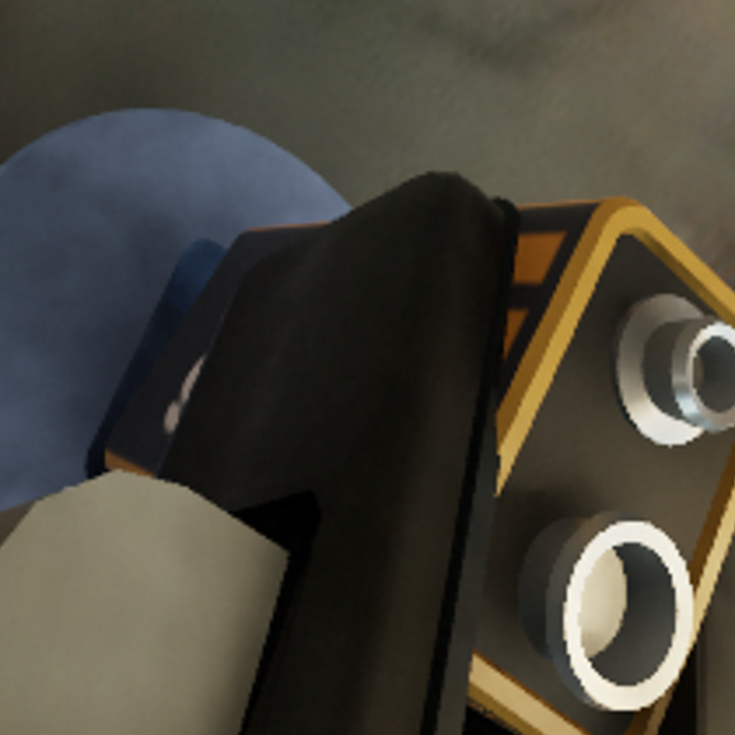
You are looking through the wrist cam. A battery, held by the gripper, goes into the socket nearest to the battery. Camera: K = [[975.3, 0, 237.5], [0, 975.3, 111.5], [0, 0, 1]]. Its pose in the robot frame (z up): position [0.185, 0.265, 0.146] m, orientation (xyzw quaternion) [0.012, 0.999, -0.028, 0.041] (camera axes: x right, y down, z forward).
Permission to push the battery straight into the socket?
No. Swing the battery's back end 13° toward the top of the picture and 11° further from the camera, pivoting on its leading end. Roll it 2° anticlockwise, as seen from its back end. Then push it straight in.

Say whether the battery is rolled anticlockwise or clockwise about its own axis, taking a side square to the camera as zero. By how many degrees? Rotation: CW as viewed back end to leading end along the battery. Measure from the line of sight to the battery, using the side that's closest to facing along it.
clockwise, 21°

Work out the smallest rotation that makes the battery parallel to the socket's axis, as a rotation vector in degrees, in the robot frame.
[13, -9, 7]

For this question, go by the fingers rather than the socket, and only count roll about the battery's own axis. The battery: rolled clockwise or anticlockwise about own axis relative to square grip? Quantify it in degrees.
anticlockwise, 2°

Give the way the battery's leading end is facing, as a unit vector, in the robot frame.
[0.51, 0.08, -0.86]

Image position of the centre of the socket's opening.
[215, 394]

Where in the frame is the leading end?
[241, 383]

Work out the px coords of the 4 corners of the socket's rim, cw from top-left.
[194, 226], [328, 324], [239, 585], [72, 483]

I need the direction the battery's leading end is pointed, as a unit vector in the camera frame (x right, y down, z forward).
[-0.44, 0.14, 0.89]

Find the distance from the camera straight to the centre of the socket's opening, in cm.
9.7 cm

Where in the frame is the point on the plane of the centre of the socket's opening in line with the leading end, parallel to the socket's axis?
[211, 393]
